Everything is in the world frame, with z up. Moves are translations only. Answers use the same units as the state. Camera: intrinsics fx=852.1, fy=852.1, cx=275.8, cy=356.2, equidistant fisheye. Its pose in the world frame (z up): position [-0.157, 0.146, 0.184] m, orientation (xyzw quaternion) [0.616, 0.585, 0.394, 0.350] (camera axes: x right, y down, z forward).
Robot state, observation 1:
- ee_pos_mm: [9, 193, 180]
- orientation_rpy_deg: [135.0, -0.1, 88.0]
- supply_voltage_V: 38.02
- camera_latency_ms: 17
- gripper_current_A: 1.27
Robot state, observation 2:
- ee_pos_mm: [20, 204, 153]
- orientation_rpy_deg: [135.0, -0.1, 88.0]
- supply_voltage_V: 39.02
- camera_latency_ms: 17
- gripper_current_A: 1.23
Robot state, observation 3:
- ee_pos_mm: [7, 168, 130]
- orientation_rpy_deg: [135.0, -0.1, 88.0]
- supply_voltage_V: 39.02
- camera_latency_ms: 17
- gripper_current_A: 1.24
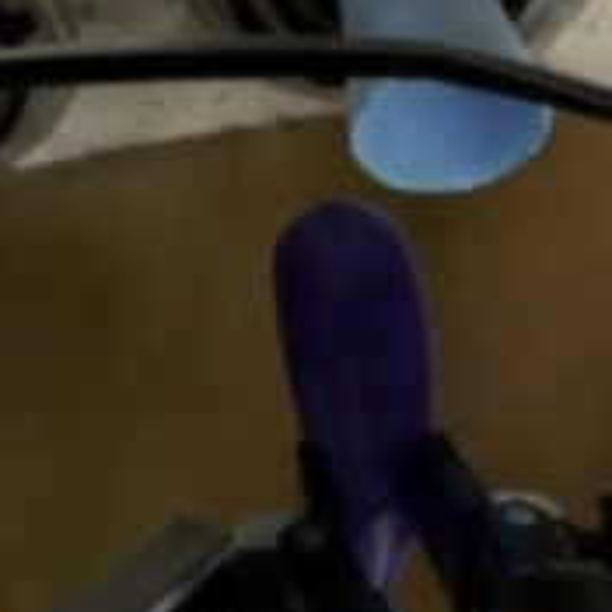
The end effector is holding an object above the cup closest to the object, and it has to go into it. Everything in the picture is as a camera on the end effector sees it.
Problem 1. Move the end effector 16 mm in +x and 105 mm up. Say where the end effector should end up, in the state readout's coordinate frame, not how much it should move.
[23, 168, 235]
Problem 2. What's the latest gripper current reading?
1.24 A
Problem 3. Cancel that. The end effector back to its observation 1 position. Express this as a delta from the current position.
[2, 25, 50]
